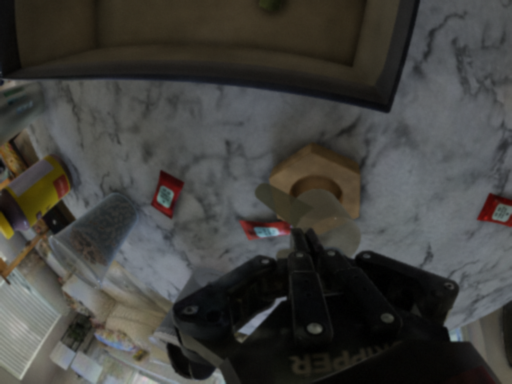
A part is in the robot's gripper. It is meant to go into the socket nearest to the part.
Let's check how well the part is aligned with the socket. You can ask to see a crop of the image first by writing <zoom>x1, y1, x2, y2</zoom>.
<zoom>240, 140, 370, 270</zoom>
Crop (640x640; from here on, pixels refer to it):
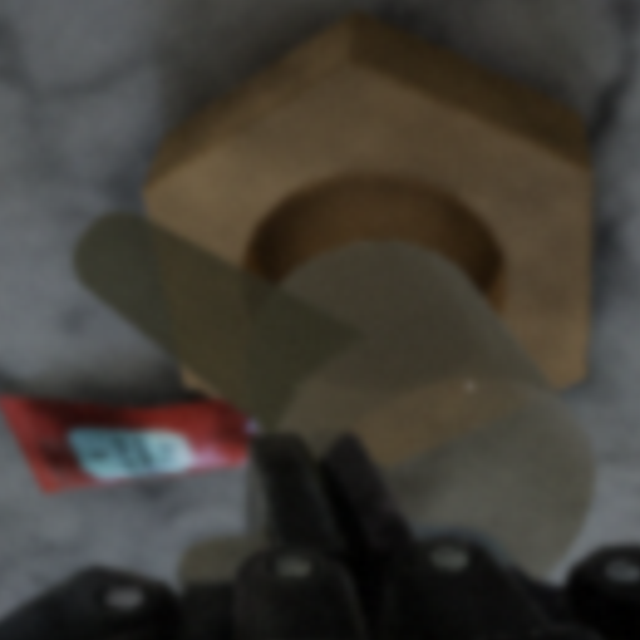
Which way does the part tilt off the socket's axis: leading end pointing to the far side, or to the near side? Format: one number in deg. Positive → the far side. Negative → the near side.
10
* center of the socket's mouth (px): [373, 288]
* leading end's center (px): [364, 350]
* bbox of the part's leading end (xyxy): [243, 237, 481, 453]
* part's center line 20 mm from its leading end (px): [396, 412]
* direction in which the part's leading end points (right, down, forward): [-0.05, -0.42, 0.90]
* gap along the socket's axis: 18.3 mm
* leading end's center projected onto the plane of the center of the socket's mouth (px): [371, 288]
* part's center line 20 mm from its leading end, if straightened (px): [355, 428]
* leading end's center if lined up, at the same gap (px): [367, 350]
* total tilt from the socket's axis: 21 degrees
